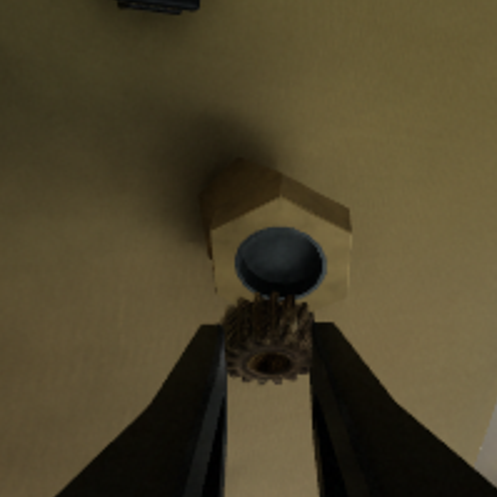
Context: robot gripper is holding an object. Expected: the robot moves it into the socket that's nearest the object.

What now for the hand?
Swing the object's rear end 6 degrees left and 14 degrees closer to the camera, pivoting on its leading end. Shift the object 1.8 mm right. Then push it straight in.
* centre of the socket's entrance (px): [280, 265]
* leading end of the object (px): [267, 319]
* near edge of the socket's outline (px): [284, 230]
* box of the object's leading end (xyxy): [221, 291, 313, 344]
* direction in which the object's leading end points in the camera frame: [-0.04, -0.71, 0.70]
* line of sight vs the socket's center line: 36 degrees
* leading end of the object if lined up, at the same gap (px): [275, 321]
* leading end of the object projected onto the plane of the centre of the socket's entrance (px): [273, 264]
